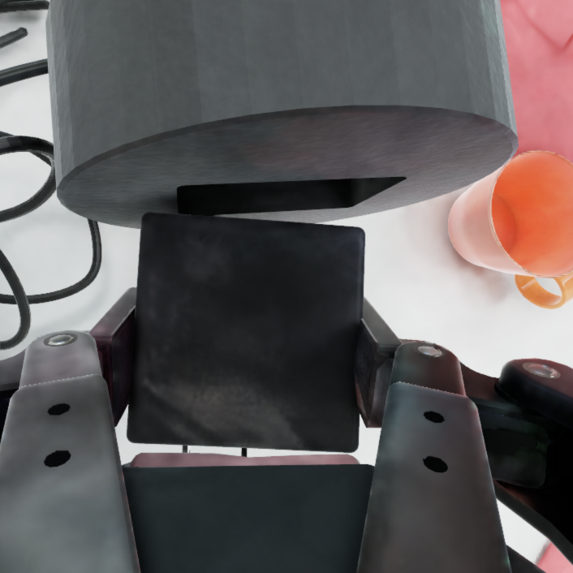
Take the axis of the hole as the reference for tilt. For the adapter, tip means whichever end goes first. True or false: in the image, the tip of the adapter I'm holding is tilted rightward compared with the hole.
True
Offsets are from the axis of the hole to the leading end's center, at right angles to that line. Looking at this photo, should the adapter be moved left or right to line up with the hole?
It should be moved right.
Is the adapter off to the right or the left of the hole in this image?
The left
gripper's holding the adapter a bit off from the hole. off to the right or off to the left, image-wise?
to the left
